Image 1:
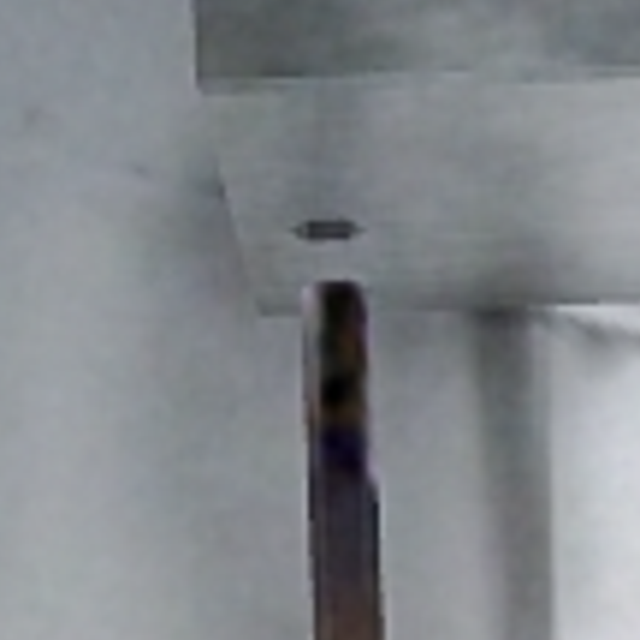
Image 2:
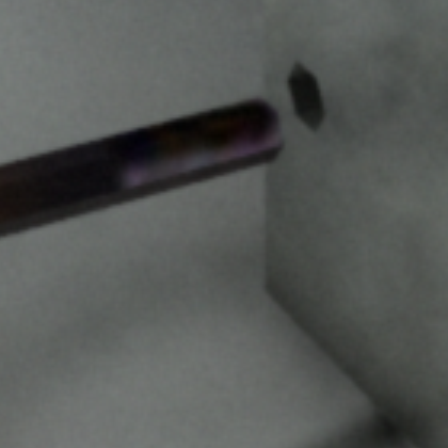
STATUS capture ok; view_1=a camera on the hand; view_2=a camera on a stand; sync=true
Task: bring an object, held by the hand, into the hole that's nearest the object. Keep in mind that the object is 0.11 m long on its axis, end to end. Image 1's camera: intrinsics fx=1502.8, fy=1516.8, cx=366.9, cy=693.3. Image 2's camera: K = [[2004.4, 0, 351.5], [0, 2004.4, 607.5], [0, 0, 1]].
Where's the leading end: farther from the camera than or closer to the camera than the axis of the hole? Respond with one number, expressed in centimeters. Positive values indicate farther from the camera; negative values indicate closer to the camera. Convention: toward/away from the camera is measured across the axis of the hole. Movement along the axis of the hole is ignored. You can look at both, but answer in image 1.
0.16
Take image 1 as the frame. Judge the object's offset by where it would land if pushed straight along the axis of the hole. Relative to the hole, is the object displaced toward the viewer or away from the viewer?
Away from the viewer
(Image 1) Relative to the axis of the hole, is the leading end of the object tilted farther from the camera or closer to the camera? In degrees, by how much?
Farther, 4°
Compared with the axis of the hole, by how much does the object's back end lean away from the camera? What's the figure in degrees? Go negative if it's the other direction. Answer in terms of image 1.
-4
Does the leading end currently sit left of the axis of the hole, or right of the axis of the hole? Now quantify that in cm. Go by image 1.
Right, 0.04 cm
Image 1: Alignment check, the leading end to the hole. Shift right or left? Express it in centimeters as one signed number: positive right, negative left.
-0.04
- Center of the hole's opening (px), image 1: (327, 230)
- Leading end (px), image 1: (334, 289)
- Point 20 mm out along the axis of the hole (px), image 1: (337, 493)
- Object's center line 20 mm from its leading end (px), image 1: (344, 546)
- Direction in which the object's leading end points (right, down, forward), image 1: [-0.04, -1.00, 0.07]
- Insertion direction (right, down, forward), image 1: [-0.04, -1.00, -0.01]
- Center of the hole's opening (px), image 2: (306, 97)
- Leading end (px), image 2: (268, 128)
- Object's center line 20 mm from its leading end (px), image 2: (59, 185)
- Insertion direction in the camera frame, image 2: [0.84, -0.38, 0.39]
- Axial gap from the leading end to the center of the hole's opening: 0.41 cm
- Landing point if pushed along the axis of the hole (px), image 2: (308, 115)
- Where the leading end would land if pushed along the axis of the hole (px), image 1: (332, 236)
